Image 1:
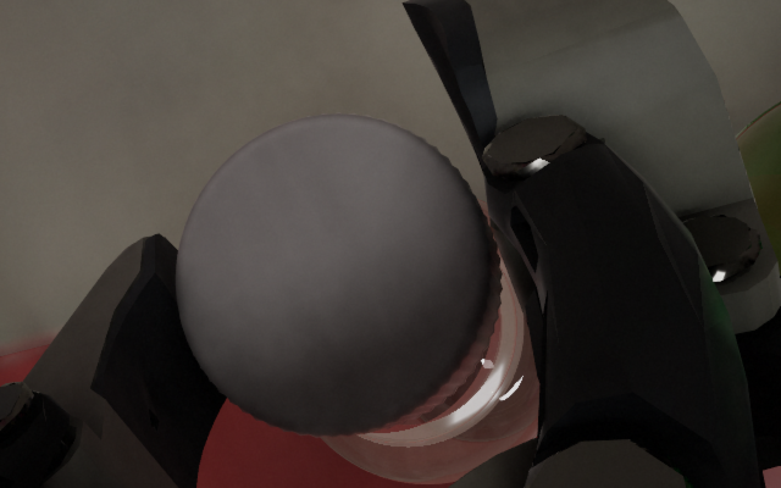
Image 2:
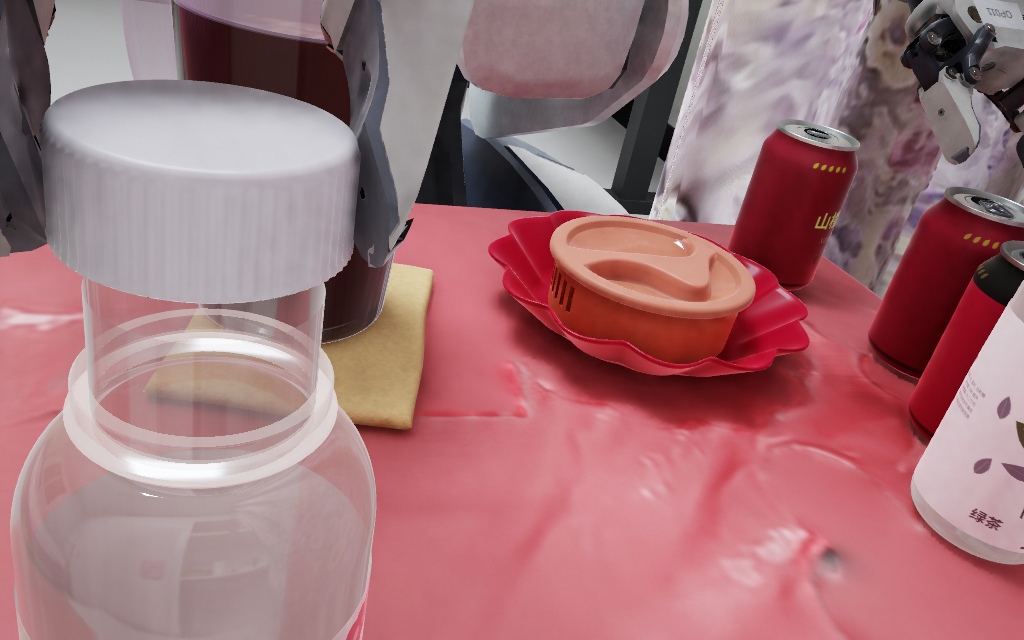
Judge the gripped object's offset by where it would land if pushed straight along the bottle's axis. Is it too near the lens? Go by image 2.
Yes
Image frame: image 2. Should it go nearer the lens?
No
